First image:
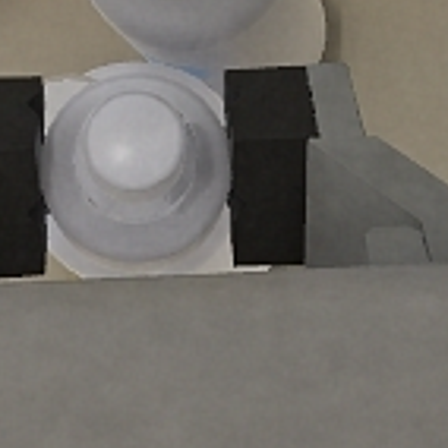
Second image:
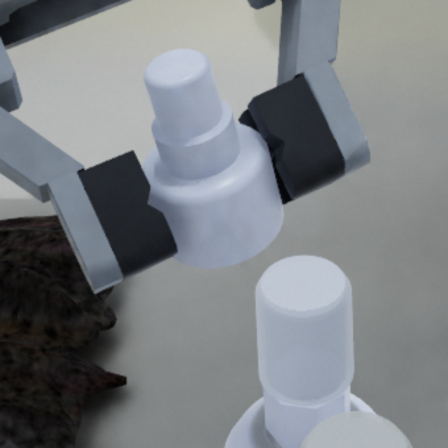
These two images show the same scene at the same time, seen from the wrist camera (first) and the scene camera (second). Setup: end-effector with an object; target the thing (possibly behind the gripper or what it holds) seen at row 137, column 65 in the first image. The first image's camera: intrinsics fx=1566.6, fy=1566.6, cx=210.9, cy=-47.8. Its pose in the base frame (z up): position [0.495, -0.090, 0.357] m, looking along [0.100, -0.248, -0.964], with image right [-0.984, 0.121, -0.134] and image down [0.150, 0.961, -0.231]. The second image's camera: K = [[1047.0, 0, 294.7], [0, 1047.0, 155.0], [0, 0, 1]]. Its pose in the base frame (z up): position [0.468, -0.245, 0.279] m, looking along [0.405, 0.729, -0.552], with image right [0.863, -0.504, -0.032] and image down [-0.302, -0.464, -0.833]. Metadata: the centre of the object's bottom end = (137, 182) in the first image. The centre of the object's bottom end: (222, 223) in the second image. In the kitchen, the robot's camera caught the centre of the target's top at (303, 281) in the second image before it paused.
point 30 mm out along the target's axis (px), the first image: (6, 106)
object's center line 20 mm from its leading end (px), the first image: (135, 158)
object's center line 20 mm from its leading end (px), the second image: (195, 134)
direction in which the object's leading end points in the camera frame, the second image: [0.17, 0.76, 0.63]
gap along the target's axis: 12.3 mm
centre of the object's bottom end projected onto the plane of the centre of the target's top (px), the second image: (227, 277)
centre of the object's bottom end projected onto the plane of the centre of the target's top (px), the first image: (154, 191)
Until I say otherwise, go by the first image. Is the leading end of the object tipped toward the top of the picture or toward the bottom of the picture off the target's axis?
down
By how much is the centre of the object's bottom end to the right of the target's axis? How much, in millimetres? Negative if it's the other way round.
11.9
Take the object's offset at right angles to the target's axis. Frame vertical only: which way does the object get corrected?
Toward the top
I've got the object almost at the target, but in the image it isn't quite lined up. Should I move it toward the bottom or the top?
top
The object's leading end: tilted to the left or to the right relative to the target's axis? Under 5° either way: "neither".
left
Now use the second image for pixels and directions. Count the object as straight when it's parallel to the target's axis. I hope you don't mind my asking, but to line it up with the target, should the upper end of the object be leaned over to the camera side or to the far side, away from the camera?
Far side
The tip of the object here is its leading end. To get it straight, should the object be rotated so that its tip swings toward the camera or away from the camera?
Toward the camera
